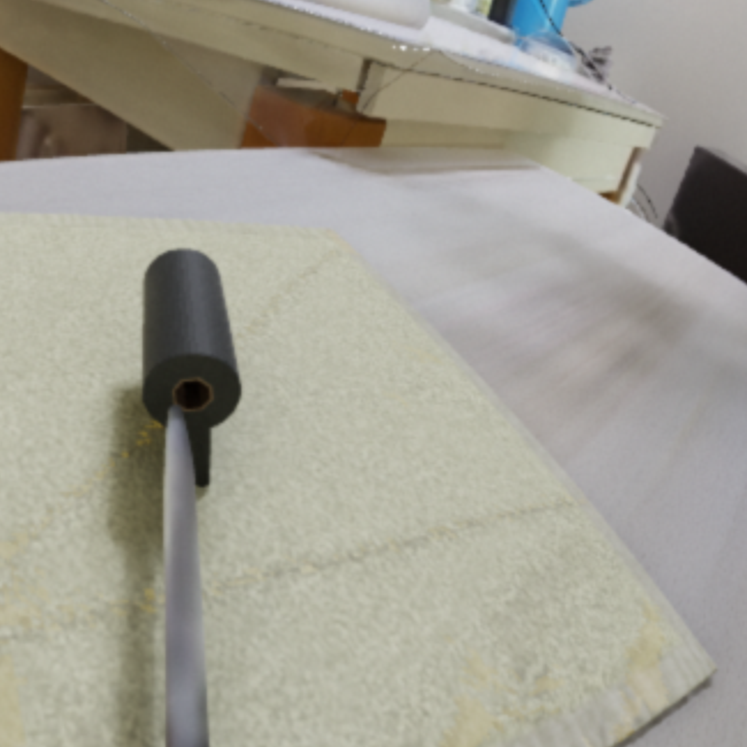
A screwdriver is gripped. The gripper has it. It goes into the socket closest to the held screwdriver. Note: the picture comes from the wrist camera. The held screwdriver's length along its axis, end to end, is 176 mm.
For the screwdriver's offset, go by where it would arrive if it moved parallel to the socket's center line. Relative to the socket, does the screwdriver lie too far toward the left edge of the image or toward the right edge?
It lies too far toward the left edge.

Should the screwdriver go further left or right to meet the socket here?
right

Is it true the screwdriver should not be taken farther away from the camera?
Yes
